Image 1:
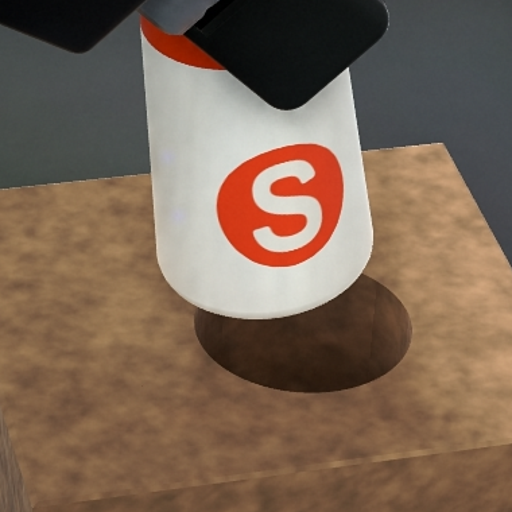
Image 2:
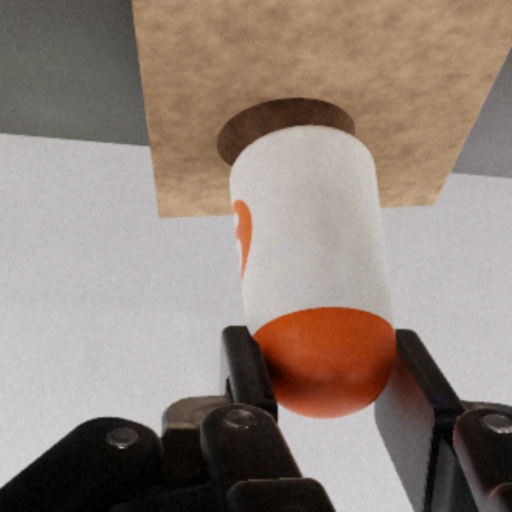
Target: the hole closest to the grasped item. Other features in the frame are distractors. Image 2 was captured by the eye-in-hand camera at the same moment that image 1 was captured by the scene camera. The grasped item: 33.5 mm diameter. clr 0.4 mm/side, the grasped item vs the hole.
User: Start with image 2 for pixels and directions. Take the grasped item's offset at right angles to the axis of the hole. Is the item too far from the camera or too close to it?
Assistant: Too close to the camera, by 5.9 mm.
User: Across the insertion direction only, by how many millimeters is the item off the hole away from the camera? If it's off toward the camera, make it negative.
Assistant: -5.9 mm
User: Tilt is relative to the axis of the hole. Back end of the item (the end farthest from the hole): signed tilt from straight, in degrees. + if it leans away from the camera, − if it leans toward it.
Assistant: -9°
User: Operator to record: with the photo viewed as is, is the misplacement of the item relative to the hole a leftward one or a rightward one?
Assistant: Rightward
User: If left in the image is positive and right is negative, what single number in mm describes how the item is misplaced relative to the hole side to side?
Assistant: -2.7 mm
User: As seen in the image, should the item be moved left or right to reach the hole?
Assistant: Left
